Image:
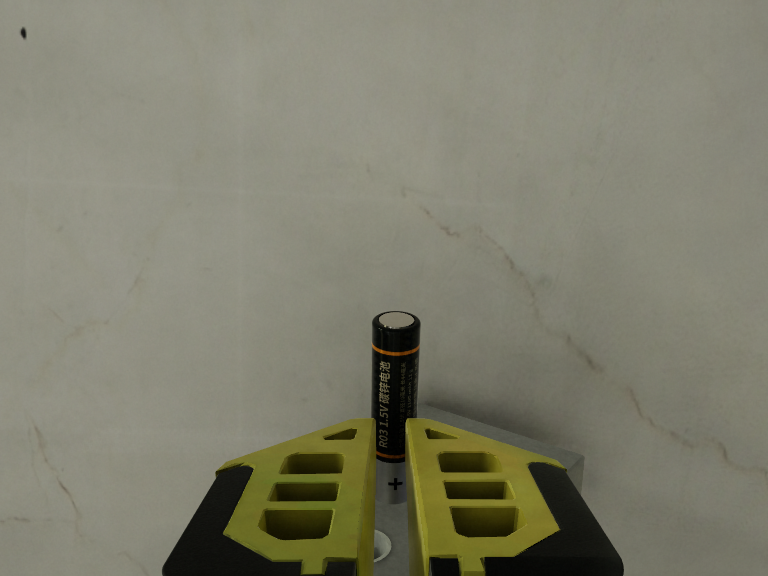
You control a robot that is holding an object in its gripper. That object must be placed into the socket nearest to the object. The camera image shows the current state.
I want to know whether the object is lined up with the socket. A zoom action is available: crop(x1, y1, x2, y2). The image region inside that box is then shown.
crop(220, 216, 580, 576)
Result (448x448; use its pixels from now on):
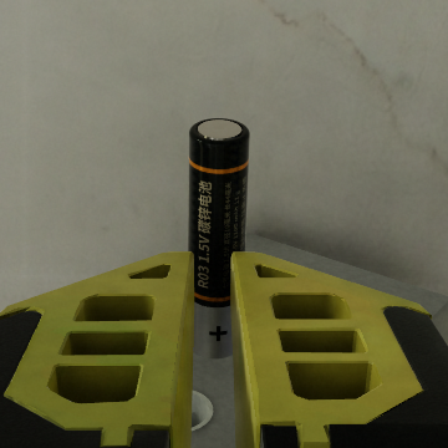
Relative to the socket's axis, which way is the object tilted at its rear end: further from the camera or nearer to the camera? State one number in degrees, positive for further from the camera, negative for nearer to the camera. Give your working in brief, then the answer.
Leading end at (214, 348)
30 mm back along its center line: (217, 205)
If it were straight, that would be at (216, 198)
The difference has a component of 6.2 px nearer to the camera
At about 2.41 px/mm, that's 6.2 / 2.41 = 2.6 mm
Its rear end leans asin(2.6 / 30) = 5° that way, so its leading end points further from the camera
Answer: -5
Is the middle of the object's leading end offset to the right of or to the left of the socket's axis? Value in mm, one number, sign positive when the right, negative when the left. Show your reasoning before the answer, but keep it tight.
Leading end at (214, 348), socket at (175, 409)
Gap along the axis ≈ 15.7 mm
Pushed straight in, it lands at (213, 420)
Its miss has a component of 37.3 px to the right
Scale that way ≈ 5.27 px/mm
Offset = 37.3 / 5.27 = 7.1 mm
Answer: 7.1
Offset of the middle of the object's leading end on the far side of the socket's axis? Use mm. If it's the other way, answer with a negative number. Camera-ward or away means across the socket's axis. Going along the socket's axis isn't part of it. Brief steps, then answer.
Leading end at (214, 348), socket at (175, 409)
Gap along the axis ≈ 15.7 mm
Pushed straight in, it lands at (213, 420)
Its miss has a component of 10.7 px nearer to the camera
Scale that way ≈ 3.23 px/mm
Offset = 10.7 / 3.23 = 3.3 mm
Answer: -3.3
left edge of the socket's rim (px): (143, 409)
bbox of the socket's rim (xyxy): [143, 390, 208, 430]
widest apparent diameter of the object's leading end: 54 px
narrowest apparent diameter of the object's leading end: 34 px
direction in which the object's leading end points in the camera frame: [-0.02, 0.92, 0.40]
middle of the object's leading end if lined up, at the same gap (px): (175, 338)
